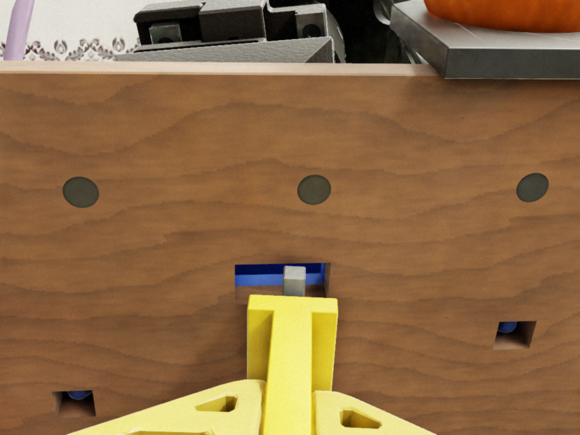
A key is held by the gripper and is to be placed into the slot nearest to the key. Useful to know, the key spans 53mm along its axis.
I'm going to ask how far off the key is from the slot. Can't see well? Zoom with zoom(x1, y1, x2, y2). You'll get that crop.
zoom(140, 165, 410, 435)
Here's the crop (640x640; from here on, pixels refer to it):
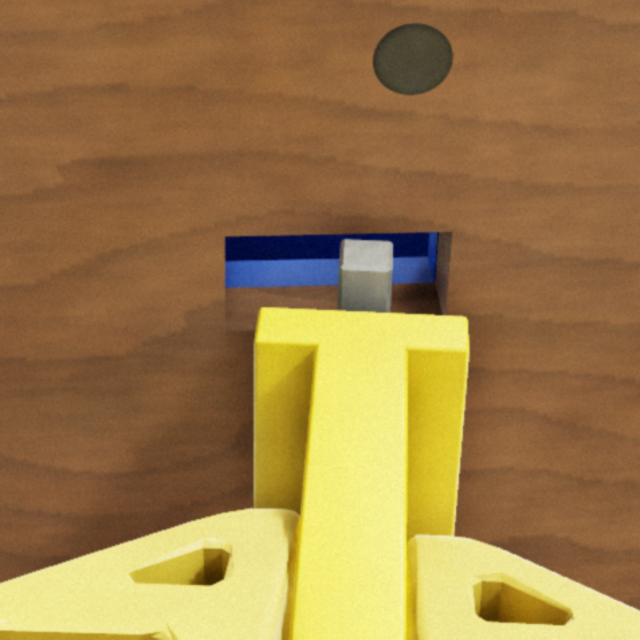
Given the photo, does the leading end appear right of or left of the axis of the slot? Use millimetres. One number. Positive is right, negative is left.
1.5
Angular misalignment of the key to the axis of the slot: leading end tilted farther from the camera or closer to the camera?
farther
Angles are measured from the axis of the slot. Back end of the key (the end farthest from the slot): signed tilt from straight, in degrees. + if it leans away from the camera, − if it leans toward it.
-2°
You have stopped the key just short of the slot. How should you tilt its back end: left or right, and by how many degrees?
Right, 7°
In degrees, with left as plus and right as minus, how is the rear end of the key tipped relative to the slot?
+7°
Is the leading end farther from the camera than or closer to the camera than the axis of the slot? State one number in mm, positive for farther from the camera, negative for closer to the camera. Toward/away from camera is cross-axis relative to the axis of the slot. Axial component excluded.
1.8
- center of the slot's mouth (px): (337, 281)
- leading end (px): (363, 323)
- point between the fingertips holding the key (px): (350, 607)
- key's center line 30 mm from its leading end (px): (349, 609)
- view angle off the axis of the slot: 36 deg
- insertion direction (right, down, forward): [-0.09, -0.50, 0.86]
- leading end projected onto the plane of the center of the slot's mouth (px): (359, 296)
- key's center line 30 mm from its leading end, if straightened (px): (409, 613)
